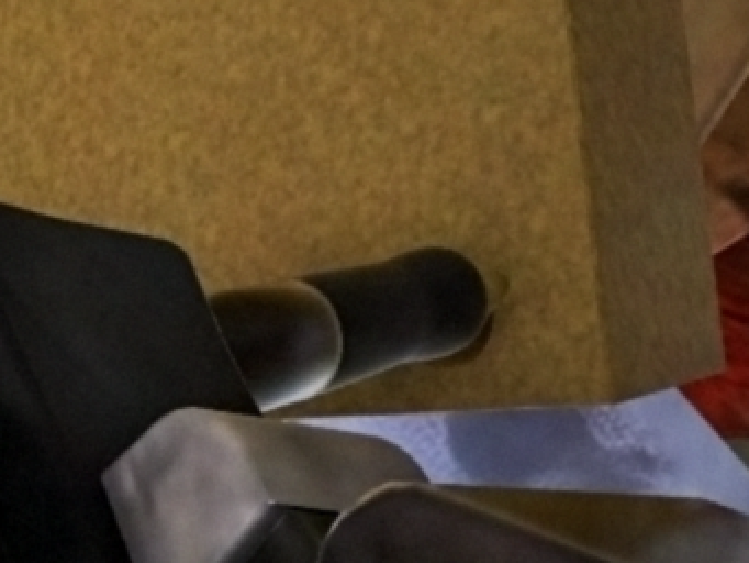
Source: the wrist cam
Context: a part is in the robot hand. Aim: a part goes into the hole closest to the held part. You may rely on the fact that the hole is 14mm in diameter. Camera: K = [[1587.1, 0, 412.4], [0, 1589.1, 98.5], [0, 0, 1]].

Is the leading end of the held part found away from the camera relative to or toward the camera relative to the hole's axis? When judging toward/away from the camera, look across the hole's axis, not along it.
toward

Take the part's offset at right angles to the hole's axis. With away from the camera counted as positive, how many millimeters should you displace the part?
9.6 mm

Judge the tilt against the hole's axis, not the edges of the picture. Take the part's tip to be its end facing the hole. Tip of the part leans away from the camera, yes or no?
Yes

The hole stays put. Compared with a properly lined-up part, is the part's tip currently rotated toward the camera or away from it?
The tip is rotated 3° away from the camera.
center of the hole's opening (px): (443, 312)
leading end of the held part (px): (499, 283)
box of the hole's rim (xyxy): [395, 255, 493, 369]
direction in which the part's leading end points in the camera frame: [0.47, -0.01, 0.88]
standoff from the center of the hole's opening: 2.1 mm
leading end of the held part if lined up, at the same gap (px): (435, 313)
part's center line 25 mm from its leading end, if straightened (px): (385, 298)
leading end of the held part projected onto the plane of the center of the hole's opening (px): (507, 282)
